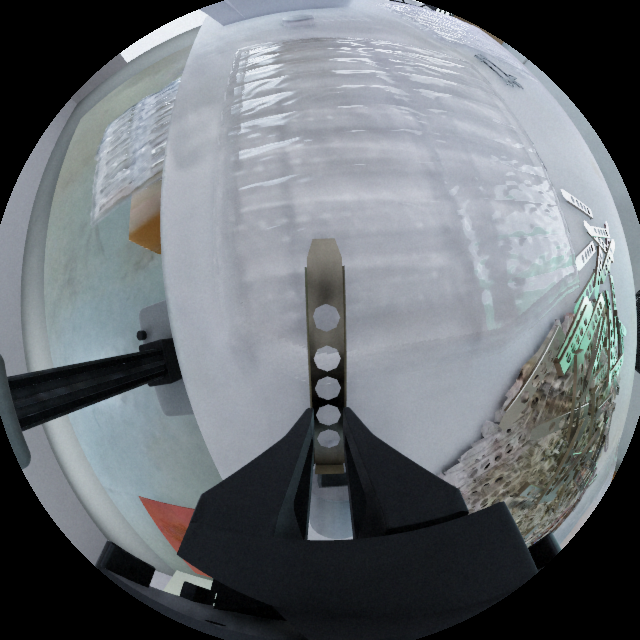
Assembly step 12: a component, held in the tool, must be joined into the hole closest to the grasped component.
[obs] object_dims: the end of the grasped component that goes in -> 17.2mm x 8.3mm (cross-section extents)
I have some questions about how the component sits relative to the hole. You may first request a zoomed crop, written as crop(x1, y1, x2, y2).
crop(260, 370, 420, 530)
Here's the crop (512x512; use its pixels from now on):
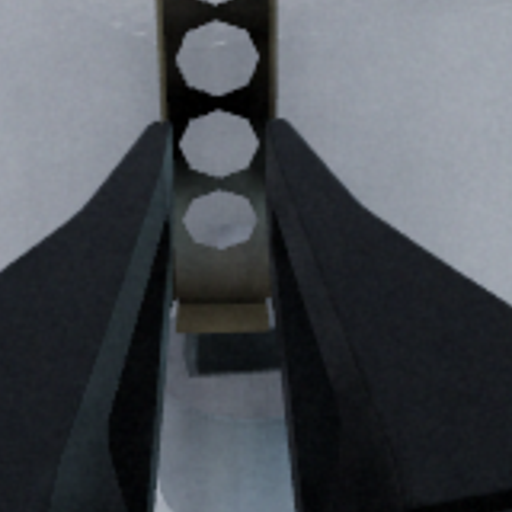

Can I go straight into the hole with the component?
No. Swing the component's tail end 7° away from the camera, pivoting on its leading end. Turn it 2° counterclockwise, as seen from its tail end. Shift the component 5.0 mm right and 2.9 mm towards the camera. Then push it straight in.

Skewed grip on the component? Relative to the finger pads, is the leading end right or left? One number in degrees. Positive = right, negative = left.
0

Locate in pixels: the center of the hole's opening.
[251, 350]

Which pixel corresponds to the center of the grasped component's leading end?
[222, 317]

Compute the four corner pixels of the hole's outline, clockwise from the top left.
[192, 333], [305, 326], [315, 365], [193, 373]

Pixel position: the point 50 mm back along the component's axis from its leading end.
[217, 68]

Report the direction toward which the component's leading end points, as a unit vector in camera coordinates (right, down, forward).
[0.03, 0.99, 0.13]

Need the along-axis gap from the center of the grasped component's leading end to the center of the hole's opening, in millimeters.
5.7 mm

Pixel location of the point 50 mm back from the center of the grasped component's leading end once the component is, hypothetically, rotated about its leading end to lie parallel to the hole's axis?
[214, 52]

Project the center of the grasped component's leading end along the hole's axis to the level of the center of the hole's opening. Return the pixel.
[223, 340]
